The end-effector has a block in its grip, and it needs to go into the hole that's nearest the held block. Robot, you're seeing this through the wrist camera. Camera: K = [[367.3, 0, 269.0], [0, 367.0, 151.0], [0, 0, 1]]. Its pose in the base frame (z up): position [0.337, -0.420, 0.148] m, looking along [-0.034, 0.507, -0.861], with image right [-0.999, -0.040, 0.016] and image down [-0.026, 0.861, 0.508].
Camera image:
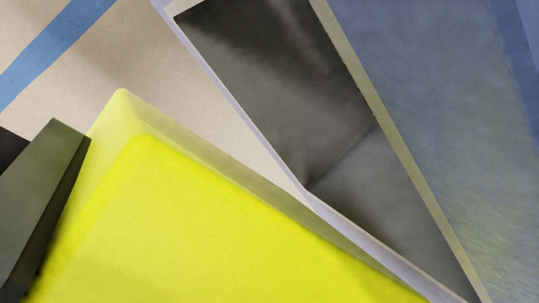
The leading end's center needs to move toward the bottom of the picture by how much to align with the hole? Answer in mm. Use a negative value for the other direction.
+0.4
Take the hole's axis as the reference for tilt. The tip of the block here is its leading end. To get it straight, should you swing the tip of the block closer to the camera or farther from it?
farther
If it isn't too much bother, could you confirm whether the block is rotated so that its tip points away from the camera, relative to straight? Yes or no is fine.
No
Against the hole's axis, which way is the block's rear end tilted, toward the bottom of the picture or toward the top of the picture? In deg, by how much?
14° down
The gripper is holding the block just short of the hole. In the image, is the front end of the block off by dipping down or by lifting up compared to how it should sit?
up
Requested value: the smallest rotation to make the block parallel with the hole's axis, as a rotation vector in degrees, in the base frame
[6, 4, -14]
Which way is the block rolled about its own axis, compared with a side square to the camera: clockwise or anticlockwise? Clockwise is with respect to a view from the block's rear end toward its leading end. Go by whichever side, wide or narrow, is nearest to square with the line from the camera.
Clockwise
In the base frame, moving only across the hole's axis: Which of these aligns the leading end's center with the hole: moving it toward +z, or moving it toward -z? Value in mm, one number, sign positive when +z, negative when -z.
+0.4
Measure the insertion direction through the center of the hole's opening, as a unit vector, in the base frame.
[-0.72, -0.53, -0.45]
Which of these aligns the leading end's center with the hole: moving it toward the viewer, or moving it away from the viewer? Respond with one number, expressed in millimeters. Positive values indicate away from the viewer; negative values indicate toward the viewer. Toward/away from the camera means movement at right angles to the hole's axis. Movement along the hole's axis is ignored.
-0.3
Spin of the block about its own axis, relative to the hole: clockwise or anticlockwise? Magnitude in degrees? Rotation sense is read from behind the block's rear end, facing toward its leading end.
0°
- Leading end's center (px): (253, 177)
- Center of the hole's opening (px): (299, 138)
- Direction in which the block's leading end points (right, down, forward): [0.56, -0.83, 0.03]
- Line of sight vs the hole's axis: 77°
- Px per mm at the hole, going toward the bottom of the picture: 5.6
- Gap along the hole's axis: 10.8 mm
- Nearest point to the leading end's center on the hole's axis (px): (255, 179)
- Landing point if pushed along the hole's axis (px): (298, 137)
